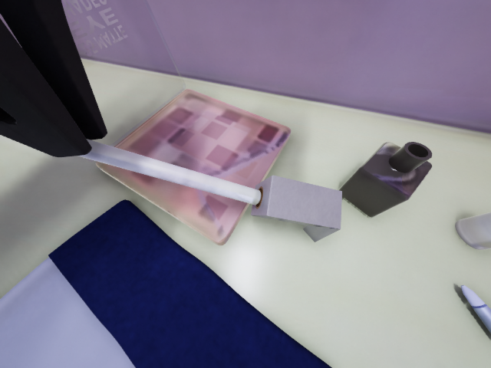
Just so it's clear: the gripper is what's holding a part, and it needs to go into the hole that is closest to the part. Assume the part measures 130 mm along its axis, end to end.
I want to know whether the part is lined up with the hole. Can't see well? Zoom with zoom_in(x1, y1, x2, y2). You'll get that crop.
zoom_in(180, 140, 280, 240)
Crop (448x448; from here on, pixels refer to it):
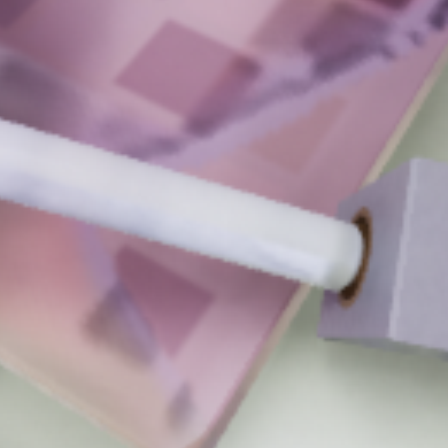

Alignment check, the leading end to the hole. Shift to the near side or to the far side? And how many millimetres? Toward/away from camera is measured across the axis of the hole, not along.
Far side, 1.8 mm

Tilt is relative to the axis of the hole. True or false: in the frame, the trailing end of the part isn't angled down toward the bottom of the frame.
True

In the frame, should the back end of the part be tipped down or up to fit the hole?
down
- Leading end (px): [354, 260]
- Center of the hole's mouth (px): [353, 257]
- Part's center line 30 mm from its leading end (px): [73, 179]
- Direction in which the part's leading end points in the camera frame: [0.94, 0.28, 0.20]
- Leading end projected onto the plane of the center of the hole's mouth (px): [358, 261]
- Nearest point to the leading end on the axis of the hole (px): [350, 256]
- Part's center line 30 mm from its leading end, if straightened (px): [68, 202]
